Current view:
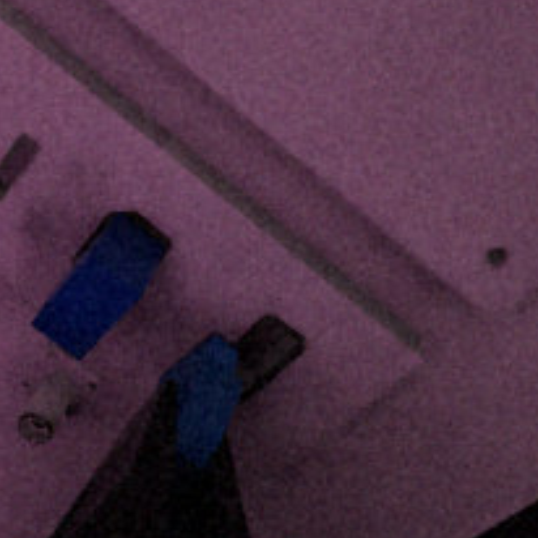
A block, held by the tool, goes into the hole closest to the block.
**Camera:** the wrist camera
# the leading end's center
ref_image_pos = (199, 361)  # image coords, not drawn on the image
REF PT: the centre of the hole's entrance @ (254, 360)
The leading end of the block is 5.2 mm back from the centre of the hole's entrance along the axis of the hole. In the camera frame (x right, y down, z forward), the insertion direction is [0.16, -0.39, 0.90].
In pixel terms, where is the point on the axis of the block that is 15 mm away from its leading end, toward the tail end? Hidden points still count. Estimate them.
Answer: (183, 419)

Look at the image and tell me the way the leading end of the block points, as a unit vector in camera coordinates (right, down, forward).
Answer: [0.17, -0.50, 0.85]

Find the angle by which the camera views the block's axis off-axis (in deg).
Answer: 47

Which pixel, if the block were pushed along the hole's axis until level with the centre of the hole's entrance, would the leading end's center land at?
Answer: (204, 345)

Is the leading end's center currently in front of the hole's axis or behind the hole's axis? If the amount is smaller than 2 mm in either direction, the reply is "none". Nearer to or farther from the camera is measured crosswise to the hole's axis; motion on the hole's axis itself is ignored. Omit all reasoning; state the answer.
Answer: none

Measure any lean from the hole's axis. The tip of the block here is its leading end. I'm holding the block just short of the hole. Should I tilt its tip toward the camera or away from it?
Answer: Away from the camera.

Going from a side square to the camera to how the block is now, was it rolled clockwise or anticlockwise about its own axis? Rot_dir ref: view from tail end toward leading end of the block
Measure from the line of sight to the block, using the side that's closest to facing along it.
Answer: clockwise
